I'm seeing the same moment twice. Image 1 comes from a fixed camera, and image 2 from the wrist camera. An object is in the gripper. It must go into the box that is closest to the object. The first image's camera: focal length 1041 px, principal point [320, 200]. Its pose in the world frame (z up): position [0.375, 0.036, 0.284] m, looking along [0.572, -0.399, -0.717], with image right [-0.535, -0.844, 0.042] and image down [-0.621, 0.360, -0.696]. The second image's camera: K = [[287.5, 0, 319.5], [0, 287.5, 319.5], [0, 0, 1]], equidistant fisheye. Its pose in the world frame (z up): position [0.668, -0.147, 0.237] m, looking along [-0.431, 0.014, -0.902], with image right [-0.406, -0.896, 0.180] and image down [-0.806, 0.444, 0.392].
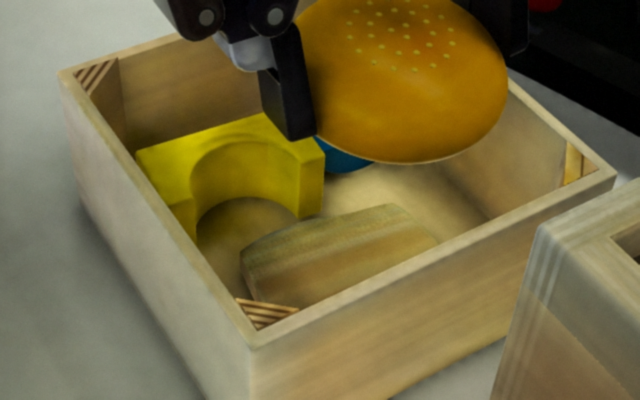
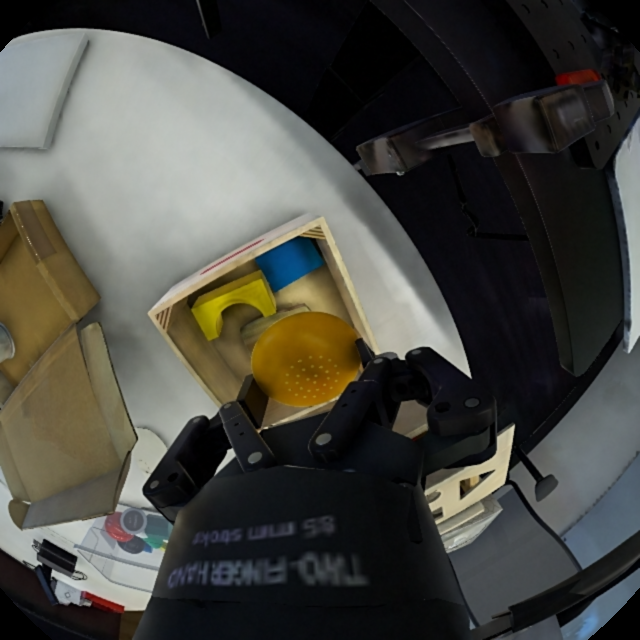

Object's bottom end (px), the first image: [390, 82]
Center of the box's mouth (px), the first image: [327, 120]
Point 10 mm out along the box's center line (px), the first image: [329, 96]
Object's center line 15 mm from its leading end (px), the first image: [398, 47]
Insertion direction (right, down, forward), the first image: [-0.04, 0.70, 0.72]
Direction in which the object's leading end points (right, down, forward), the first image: [-0.09, 0.63, 0.77]
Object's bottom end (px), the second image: [306, 358]
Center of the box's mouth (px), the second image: [275, 347]
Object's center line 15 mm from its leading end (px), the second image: [310, 372]
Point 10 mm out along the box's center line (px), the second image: [276, 355]
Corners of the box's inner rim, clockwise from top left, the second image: [154, 315], [319, 224], [383, 372], [247, 434]
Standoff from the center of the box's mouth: 15.0 mm
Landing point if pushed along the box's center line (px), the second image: [303, 347]
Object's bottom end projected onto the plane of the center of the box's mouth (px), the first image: [386, 119]
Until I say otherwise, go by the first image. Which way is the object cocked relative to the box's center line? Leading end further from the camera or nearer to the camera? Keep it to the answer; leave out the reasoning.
Further
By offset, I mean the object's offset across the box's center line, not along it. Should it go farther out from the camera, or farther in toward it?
Farther in toward the camera, 3.0 mm.
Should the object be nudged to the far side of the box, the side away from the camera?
No
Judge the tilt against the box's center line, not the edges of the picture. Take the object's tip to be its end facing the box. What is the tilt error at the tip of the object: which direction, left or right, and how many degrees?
Left, 3°
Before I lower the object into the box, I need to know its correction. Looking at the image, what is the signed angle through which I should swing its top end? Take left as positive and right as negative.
3°
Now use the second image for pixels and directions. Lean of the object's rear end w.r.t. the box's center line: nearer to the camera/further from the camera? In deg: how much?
6° further
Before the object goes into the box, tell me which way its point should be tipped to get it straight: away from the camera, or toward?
Away
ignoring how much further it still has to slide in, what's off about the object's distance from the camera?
it's too far
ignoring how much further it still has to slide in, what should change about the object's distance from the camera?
make it closer
